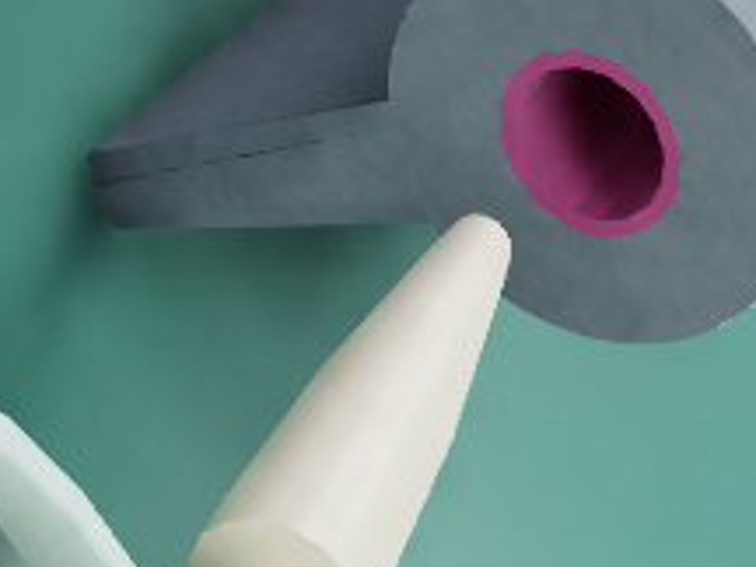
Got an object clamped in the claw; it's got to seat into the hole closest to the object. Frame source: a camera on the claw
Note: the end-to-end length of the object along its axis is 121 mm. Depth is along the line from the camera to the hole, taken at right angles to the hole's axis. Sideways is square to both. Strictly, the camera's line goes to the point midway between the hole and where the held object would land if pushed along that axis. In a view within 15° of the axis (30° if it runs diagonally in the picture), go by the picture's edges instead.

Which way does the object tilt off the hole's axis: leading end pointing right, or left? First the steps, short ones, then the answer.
Leading end at (481, 242)
20 mm back along its center line: (318, 521)
If it were straight, that would be at (230, 501)
The difference has a component of 77.5 px right
At about 27.49 px/mm, that's 77.5 / 27.49 = 2.8 mm
Its rear end leans asin(2.8 / 20) = 8° that way, so its leading end points left
Final answer: left

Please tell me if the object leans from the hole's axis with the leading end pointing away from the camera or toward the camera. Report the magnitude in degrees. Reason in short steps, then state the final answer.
Leading end at (481, 242)
20 mm back along its center line: (318, 521)
If it were straight, that would be at (230, 501)
The difference has a component of 40.3 px toward the camera
At about 18.27 px/mm, that's 40.3 / 18.27 = 2.2 mm
Its rear end leans asin(2.2 / 20) = 6° that way, so its leading end points away from the camera
Final answer: away, 6°

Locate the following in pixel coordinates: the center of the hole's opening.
(588, 145)

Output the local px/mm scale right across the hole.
22.6

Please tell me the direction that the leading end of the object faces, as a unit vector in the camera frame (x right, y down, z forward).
[0.32, -0.59, 0.74]

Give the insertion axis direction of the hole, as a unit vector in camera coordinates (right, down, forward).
[0.49, -0.55, 0.68]

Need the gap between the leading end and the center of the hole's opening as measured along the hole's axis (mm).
9.5 mm

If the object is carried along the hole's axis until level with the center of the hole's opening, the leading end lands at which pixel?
(579, 141)

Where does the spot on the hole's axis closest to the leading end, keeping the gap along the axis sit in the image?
(490, 246)

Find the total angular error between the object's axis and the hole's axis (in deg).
10°
